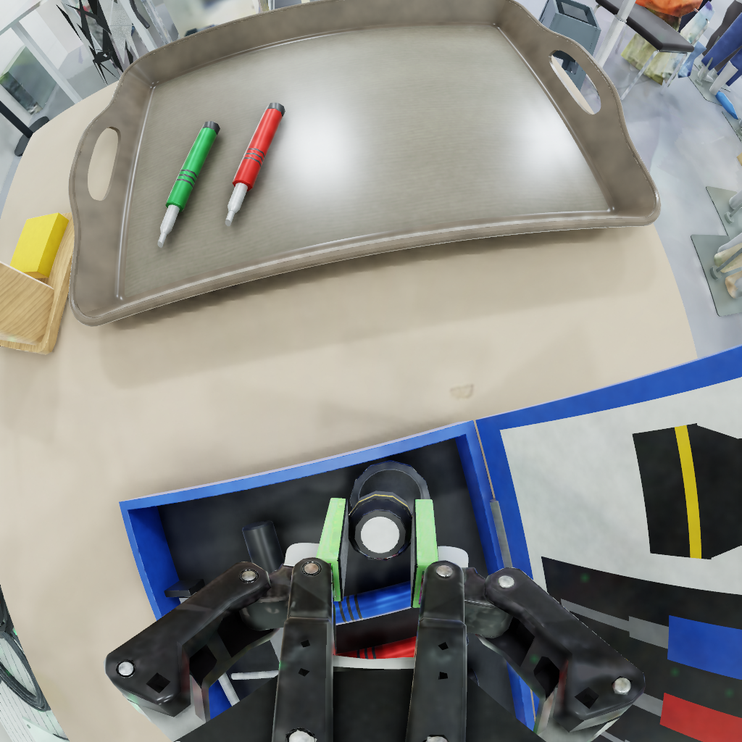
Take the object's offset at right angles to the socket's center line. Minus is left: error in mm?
-4.2 mm

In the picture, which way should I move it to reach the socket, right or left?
right

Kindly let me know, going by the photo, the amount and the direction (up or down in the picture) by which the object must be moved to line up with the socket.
Up, 7.1 mm

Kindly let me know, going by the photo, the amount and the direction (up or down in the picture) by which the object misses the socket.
Down, 7.1 mm

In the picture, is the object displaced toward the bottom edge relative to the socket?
Yes
